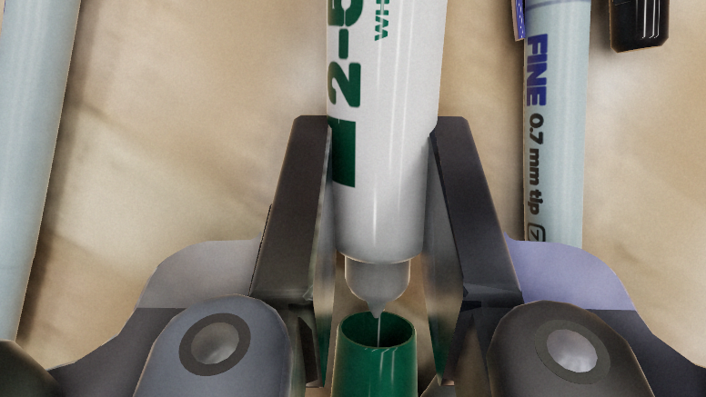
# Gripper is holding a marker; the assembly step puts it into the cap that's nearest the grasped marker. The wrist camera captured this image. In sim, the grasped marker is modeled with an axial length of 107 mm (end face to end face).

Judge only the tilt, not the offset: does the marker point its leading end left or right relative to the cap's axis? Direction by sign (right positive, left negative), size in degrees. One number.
0
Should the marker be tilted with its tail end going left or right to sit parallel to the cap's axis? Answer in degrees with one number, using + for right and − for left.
0
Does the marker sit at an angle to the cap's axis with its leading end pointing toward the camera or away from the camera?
Away
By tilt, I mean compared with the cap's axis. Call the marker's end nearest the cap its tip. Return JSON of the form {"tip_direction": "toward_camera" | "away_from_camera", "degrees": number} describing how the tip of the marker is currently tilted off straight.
{"tip_direction": "away_from_camera", "degrees": 8}
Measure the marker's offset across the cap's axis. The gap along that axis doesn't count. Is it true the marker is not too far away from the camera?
Yes
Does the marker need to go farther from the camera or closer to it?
Farther from the camera, by 2.3 mm.
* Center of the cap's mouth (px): (376, 328)
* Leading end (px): (376, 316)
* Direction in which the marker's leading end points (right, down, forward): [-0.03, 0.94, 0.33]
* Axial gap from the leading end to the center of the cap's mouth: 3.7 mm
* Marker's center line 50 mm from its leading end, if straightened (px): (390, 41)
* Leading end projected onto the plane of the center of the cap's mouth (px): (375, 334)
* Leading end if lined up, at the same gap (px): (377, 310)
